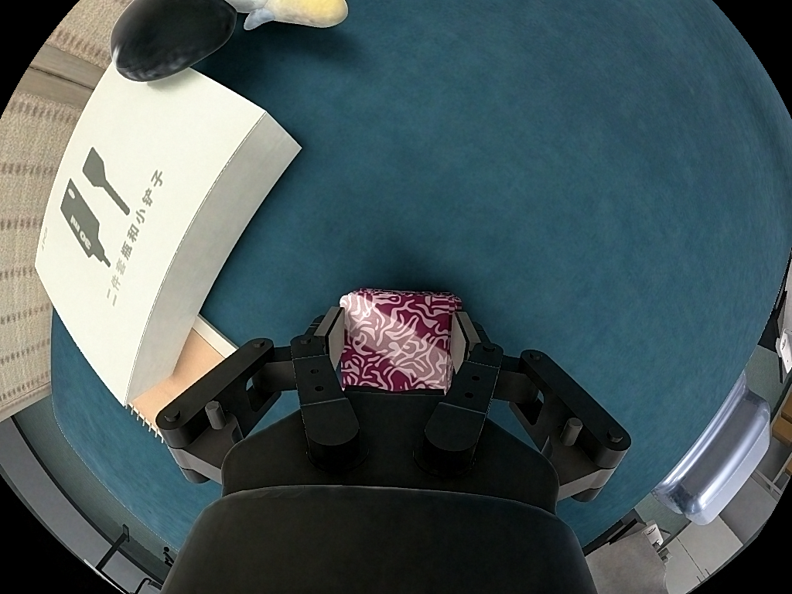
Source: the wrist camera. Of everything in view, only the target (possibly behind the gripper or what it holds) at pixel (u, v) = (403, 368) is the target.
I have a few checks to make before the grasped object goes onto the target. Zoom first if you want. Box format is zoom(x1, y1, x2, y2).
zoom(280, 220, 510, 450)
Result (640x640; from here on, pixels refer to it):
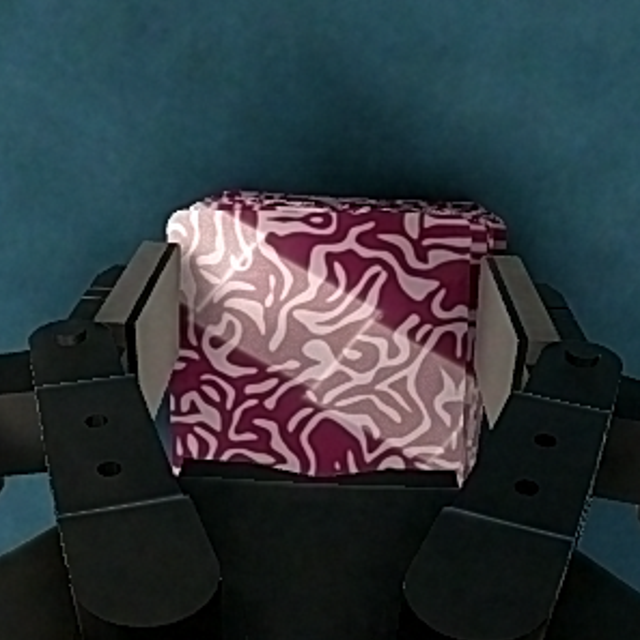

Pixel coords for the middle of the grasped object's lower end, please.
[329, 424]

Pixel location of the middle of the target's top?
[343, 414]

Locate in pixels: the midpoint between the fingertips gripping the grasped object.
[328, 302]

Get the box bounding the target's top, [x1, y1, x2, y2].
[201, 194, 510, 589]

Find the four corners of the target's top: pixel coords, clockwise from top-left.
[212, 194], [510, 218], [453, 589], [201, 570]

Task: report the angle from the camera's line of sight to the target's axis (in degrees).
25°

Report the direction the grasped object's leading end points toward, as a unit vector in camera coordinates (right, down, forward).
[0.02, -0.09, 1.00]

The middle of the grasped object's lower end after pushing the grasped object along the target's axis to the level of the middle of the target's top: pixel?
[330, 411]

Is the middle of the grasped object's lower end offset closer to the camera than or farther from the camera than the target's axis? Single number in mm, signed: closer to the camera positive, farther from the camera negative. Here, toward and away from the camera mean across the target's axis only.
0.6

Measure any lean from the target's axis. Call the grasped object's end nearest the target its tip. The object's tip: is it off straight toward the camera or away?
Away, by 7°.

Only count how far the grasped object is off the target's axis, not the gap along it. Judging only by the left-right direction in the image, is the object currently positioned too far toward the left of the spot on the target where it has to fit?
Yes
